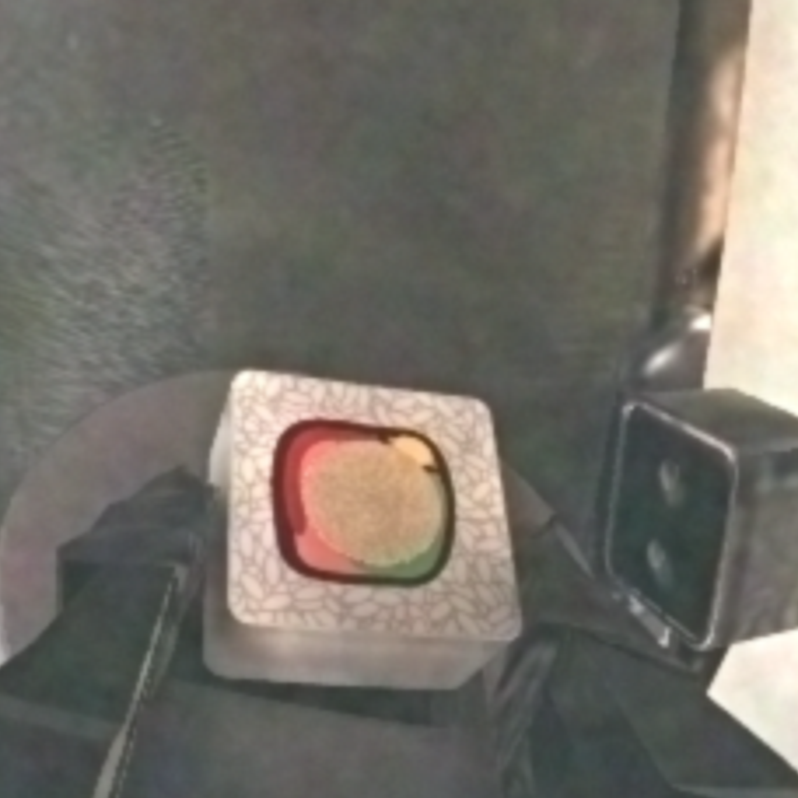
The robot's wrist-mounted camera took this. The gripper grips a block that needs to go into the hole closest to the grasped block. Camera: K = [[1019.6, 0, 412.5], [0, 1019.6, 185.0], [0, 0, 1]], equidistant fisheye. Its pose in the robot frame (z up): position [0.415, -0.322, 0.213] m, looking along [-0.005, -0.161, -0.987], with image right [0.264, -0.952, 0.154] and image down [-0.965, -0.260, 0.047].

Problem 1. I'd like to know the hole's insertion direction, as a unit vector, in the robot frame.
[-0.87, 0.00, -0.50]
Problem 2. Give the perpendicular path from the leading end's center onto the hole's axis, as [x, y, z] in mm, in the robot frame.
[-0.1, 0.3, 0.2]
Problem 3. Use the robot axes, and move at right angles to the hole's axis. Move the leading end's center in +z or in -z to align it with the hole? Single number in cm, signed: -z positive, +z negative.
-0.02
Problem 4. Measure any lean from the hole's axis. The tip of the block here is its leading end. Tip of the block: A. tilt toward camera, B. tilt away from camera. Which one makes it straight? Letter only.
A
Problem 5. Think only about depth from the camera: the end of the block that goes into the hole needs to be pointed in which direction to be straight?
Toward the camera
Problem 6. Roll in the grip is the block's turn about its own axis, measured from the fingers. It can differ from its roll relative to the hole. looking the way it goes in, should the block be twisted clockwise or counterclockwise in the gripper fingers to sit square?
clockwise
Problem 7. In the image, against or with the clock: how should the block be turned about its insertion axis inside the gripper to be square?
with the clock
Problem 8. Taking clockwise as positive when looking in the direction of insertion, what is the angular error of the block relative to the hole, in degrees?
-7.8°
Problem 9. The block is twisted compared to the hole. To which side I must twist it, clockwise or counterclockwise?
Clockwise
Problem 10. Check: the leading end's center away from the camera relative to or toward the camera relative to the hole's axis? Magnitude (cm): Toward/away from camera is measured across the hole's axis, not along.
away, 0.02 cm
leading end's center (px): (333, 567)
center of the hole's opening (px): (321, 588)
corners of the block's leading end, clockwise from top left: (209, 444), (444, 470), (466, 690), (200, 676)
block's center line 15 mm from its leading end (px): (360, 522)
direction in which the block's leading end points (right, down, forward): [-0.30, 0.70, 0.65]
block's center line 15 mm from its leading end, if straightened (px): (361, 504)
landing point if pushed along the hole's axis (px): (323, 588)
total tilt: 11.2°
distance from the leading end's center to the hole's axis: 0.03 cm
